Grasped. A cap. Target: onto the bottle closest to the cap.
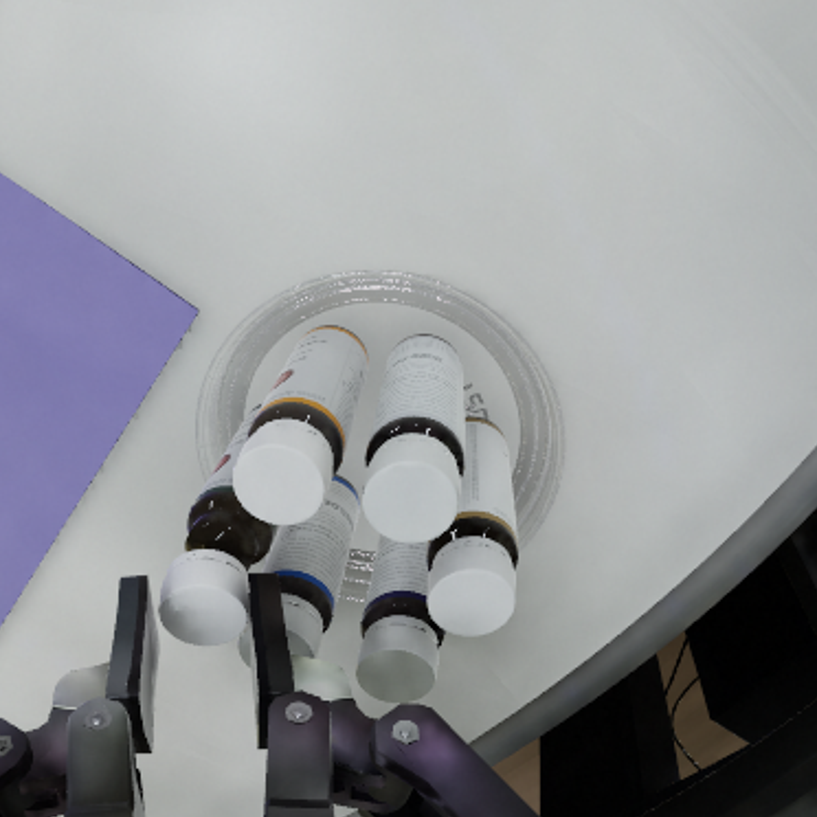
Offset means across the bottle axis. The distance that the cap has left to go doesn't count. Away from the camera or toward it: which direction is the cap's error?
Away from the camera.
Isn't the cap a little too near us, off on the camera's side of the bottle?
No
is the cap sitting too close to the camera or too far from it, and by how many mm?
too far from the camera, 2.2 mm
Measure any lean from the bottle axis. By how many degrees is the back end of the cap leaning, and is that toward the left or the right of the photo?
14°, toward the right.
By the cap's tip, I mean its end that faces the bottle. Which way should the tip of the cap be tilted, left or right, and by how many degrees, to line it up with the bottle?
Right, 14 degrees
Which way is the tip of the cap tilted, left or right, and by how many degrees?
Left, 14 degrees
